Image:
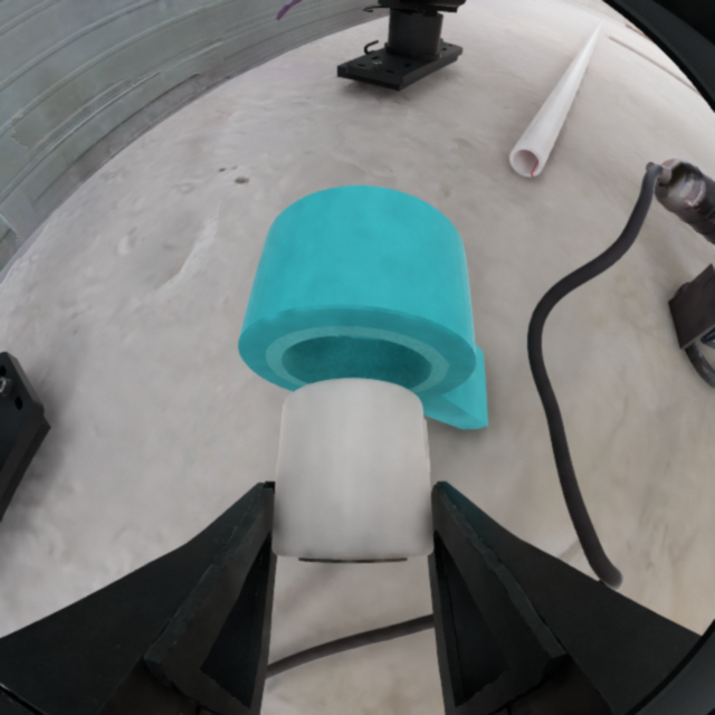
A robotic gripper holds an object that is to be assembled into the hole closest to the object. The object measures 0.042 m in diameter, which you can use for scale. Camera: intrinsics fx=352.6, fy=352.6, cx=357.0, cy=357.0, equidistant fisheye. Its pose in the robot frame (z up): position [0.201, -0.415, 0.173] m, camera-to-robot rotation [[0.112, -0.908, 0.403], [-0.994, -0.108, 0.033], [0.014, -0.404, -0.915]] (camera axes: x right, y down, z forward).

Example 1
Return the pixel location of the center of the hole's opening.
x=355, y=370
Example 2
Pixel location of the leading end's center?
x=352, y=409
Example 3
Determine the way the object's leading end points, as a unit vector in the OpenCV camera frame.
[0.00, -0.85, 0.53]
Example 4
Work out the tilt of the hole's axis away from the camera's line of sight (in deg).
68°
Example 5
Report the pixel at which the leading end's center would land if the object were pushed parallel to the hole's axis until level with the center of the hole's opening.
x=355, y=373
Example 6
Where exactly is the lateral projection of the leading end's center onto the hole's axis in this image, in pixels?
x=353, y=407
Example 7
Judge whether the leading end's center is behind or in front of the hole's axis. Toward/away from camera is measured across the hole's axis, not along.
Behind
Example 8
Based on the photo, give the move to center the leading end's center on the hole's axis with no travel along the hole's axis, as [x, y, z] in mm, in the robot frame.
[0.0, -0.1, 2.5]
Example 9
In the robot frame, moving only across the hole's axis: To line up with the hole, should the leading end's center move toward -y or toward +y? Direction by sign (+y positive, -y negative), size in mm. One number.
-0.1
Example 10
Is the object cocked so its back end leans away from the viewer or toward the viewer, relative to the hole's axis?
Toward
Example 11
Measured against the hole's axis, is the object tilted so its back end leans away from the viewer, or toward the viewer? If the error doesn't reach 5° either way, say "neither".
Toward
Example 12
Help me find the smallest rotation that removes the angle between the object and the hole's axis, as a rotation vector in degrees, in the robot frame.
[0, -8, -4]
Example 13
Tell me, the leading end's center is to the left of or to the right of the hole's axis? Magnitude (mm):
0.0 mm
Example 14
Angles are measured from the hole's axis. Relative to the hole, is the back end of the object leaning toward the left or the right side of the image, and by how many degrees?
Toward the right side, 4 degrees
